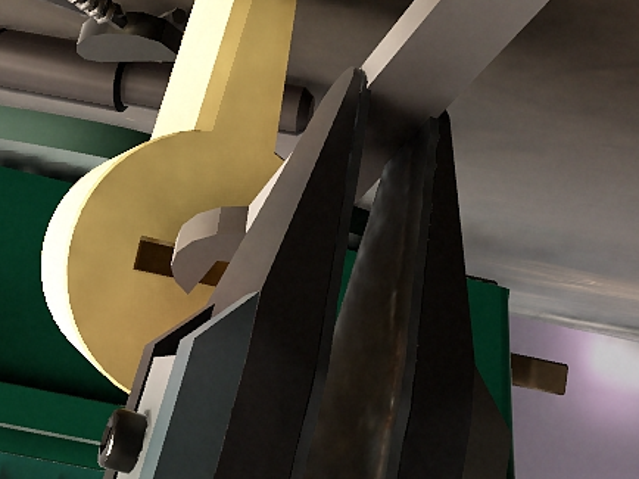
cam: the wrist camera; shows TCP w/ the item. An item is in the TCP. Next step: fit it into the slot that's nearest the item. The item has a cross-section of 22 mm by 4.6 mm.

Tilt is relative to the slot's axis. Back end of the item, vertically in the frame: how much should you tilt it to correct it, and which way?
30°, down
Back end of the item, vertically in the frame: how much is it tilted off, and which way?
30°, up
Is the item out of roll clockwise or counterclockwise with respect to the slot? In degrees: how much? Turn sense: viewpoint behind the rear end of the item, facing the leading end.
6° clockwise
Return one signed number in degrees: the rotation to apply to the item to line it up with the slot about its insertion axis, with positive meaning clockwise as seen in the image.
-6
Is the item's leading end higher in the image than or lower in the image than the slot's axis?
lower
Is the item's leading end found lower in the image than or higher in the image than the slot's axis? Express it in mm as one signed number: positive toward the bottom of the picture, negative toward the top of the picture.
3.3
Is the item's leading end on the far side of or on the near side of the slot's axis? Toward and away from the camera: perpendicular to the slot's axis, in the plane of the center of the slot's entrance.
far side
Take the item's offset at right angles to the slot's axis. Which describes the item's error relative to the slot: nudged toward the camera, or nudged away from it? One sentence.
It's nudged away from the camera.
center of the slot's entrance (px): [207, 267]
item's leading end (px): [223, 292]
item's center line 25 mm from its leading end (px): [295, 209]
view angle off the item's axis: 35°
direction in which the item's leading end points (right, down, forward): [-0.44, 0.57, 0.69]
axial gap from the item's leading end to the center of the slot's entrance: 3.0 mm
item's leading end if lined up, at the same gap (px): [212, 268]
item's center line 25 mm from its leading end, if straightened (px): [281, 304]
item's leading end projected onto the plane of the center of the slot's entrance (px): [218, 291]
